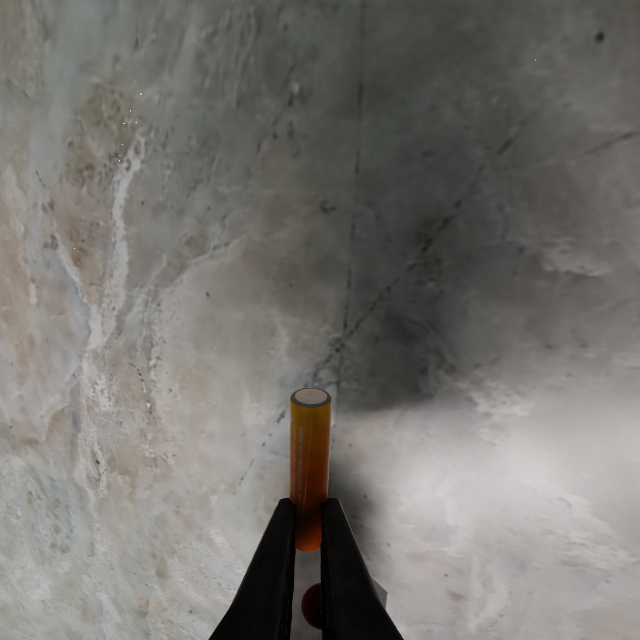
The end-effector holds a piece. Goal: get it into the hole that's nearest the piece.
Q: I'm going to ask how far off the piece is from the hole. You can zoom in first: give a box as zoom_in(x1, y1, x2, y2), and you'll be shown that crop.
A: zoom_in(150, 340, 450, 640)
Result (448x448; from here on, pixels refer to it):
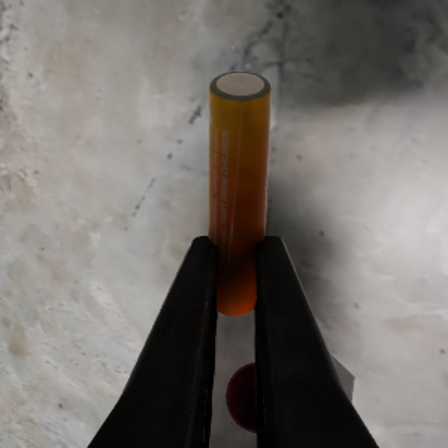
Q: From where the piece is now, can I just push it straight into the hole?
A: Not yet. Move the piece 5.3 mm right and 3.2 mm towards the camera. Then push it straight in.
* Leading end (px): (234, 298)
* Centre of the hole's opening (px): (259, 395)
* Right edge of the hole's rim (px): (290, 397)
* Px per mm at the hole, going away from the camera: 5.6
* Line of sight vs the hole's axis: 35 degrees
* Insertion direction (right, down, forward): [-0.04, 0.96, 0.27]
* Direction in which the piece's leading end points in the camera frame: [-0.03, 0.96, 0.27]
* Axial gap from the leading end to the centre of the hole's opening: 19.7 mm
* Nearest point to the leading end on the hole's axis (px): (263, 315)
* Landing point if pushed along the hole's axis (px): (232, 376)
